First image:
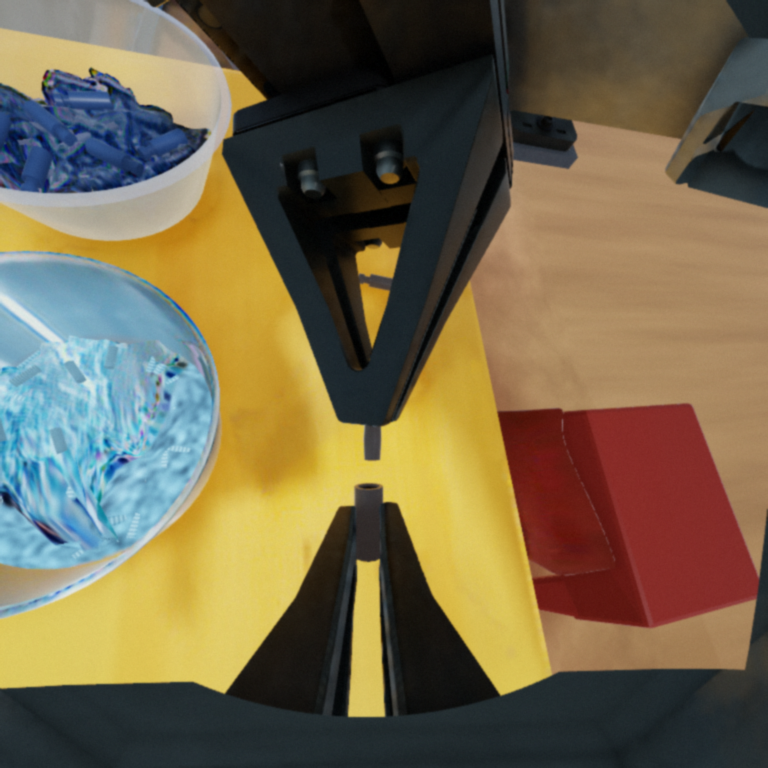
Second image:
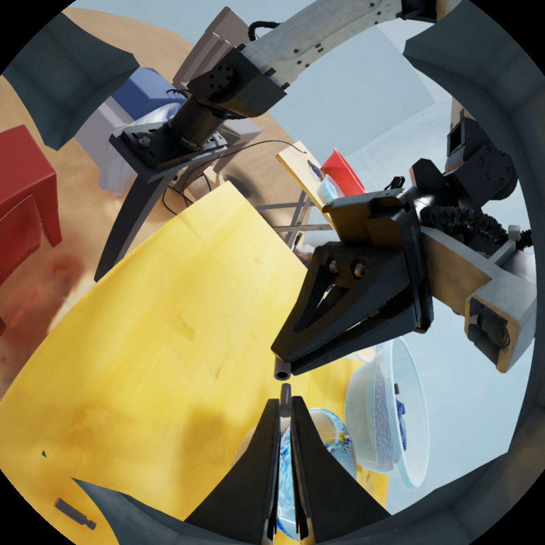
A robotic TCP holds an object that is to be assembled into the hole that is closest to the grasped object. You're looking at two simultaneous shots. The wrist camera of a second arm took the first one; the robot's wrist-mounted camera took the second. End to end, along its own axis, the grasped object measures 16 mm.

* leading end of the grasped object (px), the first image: (372, 459)
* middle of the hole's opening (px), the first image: (368, 486)
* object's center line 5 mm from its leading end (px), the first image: (372, 442)
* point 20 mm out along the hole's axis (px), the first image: (370, 418)
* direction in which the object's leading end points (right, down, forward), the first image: [-0.01, 1.00, -0.07]
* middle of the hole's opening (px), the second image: (282, 375)
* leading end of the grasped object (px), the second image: (286, 385)
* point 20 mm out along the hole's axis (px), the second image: (280, 408)
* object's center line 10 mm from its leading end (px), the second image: (285, 402)
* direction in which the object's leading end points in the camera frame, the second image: [0.07, -0.42, 0.90]
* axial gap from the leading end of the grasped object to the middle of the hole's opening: 8.2 mm
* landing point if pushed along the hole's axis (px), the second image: (286, 373)
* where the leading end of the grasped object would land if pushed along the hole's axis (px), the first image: (371, 488)

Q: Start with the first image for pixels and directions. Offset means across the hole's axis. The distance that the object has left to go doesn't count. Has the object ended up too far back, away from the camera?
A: No

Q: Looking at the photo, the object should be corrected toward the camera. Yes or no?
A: No

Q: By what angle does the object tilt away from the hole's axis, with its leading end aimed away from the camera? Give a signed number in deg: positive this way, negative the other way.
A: 0

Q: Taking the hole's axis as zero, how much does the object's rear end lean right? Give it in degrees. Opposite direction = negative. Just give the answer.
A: -1

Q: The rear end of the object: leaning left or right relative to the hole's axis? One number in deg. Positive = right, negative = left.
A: -1
